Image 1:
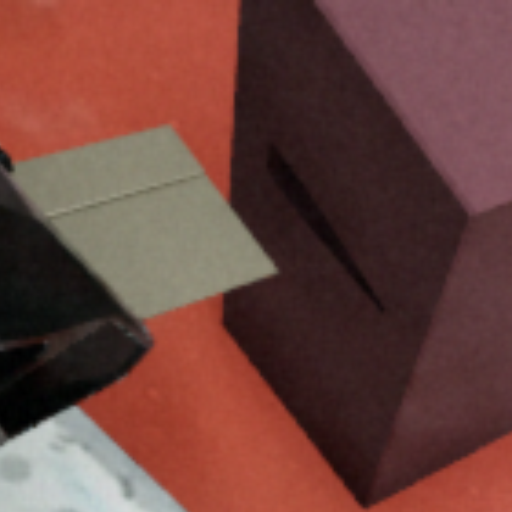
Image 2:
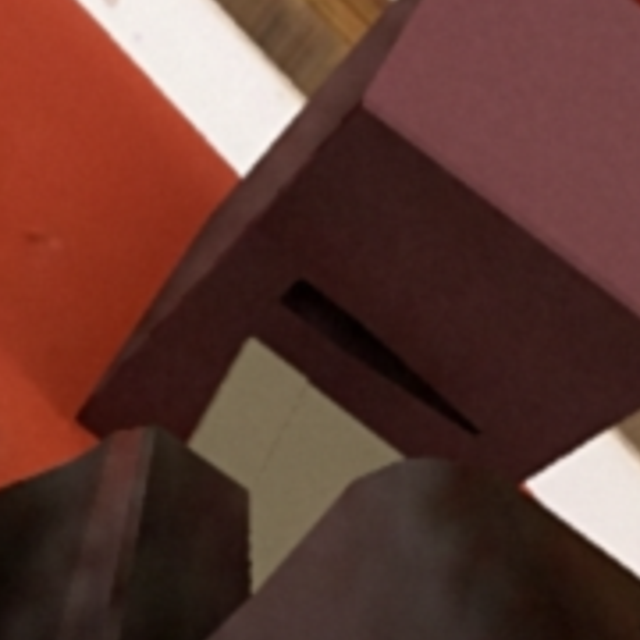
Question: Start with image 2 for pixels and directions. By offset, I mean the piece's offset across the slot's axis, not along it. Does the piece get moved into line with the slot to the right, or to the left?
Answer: right

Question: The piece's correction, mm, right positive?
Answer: 2.2 mm

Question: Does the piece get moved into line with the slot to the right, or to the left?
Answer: right

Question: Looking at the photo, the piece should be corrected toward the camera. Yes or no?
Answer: No

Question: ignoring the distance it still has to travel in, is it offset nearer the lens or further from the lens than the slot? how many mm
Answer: nearer the lens, 6.9 mm
